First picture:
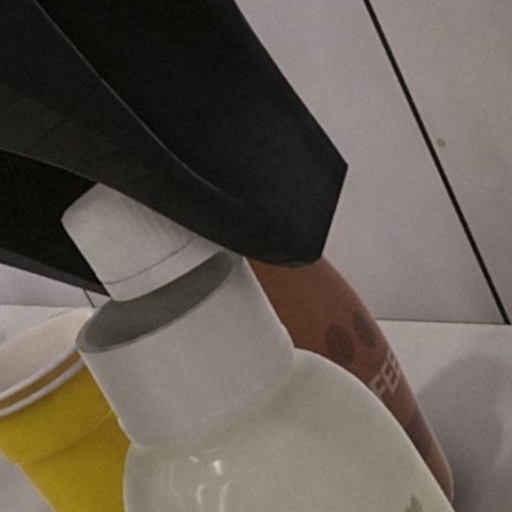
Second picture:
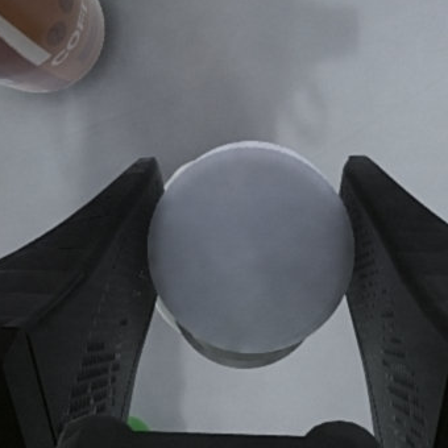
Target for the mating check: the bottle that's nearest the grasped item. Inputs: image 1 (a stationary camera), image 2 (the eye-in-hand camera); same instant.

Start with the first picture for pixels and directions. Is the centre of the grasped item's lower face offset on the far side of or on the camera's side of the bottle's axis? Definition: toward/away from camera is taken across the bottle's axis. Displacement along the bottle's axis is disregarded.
Far side
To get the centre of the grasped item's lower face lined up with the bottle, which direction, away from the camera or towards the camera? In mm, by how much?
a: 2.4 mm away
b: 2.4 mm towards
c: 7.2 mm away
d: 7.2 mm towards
d
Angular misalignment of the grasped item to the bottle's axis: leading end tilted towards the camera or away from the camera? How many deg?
4° towards
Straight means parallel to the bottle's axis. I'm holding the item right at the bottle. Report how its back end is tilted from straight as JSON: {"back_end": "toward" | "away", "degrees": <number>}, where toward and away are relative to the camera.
{"back_end": "away", "degrees": 4}
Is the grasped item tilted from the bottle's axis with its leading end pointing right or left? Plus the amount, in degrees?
6° right
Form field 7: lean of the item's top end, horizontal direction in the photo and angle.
Left, 6°
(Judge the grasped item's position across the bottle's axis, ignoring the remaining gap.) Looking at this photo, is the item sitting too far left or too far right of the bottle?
It's sitting too far right.
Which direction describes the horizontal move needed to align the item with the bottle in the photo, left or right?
Left
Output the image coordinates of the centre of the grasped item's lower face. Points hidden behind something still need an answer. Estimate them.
[199, 236]
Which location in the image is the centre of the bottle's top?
[158, 297]
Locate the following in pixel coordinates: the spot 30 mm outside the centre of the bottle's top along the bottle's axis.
[72, 147]
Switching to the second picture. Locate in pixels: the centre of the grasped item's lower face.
[251, 232]
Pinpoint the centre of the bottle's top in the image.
[246, 293]
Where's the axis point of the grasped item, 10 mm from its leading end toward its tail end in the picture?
[250, 243]
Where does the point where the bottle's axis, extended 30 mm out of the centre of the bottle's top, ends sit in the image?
[261, 340]
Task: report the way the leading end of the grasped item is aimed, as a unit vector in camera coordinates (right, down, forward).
[0.06, -0.04, 1.00]
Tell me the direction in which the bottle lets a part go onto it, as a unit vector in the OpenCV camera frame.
[-0.05, 0.01, 1.00]
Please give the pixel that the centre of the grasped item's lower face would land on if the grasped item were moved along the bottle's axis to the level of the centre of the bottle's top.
[249, 229]
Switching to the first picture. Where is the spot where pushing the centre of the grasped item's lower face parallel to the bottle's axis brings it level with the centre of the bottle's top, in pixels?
[210, 255]
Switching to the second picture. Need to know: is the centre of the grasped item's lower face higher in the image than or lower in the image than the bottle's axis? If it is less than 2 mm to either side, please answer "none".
Higher
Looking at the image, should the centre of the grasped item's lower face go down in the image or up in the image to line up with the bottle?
Down
